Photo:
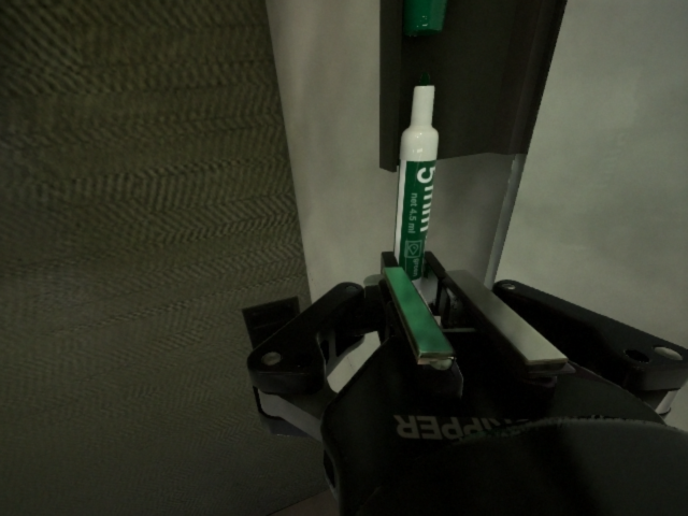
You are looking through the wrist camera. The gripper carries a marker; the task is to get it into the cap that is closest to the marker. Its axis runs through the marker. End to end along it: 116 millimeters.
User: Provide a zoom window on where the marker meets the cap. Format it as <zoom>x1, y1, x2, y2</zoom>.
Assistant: <zoom>370, 0, 520, 150</zoom>
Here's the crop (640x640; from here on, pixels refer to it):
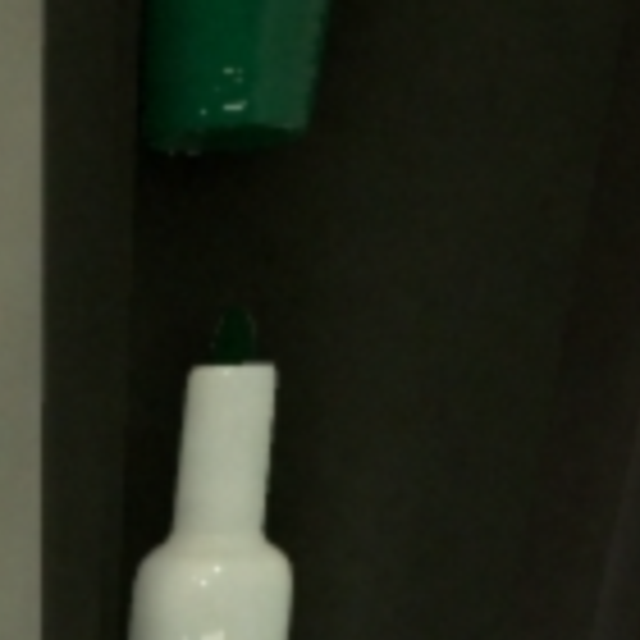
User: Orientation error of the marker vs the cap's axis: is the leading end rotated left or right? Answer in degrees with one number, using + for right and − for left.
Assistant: -1
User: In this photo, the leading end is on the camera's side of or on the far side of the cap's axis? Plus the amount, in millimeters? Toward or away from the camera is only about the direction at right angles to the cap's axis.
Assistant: Hard to tell from this view: somewhere between 7.0 mm to the camera's side and 5.0 mm to the far side. I'd look again from closer, or from another side.
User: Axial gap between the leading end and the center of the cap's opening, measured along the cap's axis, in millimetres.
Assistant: 13.9 mm
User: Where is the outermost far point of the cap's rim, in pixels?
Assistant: (223, 150)
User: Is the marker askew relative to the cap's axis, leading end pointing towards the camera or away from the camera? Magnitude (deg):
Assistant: 2° away
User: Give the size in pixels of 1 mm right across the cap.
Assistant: 10.7
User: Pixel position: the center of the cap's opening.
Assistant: (224, 139)
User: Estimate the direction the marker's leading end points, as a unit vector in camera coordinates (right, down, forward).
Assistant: [-0.03, -0.88, -0.48]
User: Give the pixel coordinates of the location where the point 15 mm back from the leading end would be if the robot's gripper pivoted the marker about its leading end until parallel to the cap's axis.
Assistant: (220, 475)
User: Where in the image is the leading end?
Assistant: (237, 307)
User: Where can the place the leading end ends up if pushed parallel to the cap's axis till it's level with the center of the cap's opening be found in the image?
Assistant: (255, 132)
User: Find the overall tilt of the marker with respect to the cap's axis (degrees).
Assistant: 2
